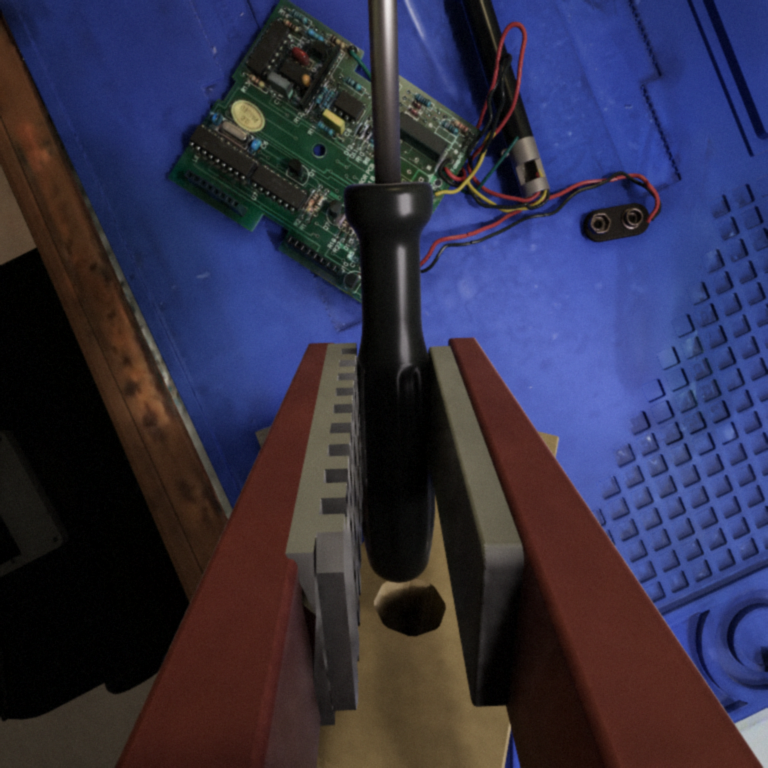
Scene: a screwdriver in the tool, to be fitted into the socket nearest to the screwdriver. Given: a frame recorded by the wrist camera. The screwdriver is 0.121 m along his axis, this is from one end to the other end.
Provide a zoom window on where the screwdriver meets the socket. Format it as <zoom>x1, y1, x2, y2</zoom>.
<zoom>220, 340, 600, 720</zoom>
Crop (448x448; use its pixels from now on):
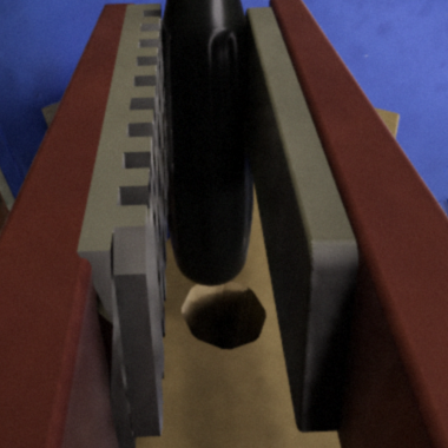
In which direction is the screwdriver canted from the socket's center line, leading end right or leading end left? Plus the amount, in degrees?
6.7° right
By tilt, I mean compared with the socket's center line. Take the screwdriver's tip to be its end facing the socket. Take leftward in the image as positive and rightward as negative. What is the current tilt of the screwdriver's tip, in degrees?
-6.7°
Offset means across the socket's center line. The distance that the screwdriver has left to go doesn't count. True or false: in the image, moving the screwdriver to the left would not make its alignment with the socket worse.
False
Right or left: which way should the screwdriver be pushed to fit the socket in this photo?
It should be pushed to the right.
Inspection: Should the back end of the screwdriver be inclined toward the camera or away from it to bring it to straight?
The back end should be inclined 3.0° toward the camera.
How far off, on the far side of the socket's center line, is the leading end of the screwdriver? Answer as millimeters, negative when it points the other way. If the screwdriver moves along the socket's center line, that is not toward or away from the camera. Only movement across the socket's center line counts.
-3.0
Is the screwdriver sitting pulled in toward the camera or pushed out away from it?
Pulled in toward the camera, 3.0 mm.
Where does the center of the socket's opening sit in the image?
(223, 311)
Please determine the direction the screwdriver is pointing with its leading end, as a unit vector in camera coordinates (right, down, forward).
[0.03, 0.92, 0.39]
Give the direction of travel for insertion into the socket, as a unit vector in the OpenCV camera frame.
[-0.08, 0.89, 0.45]
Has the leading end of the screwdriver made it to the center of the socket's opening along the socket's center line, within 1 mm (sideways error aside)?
No
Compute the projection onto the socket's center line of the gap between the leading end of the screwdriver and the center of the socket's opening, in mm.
11.7
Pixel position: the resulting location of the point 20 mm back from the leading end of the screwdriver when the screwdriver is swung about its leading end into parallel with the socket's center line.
(225, 150)
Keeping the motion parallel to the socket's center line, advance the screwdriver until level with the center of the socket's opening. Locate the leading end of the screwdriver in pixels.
(204, 325)
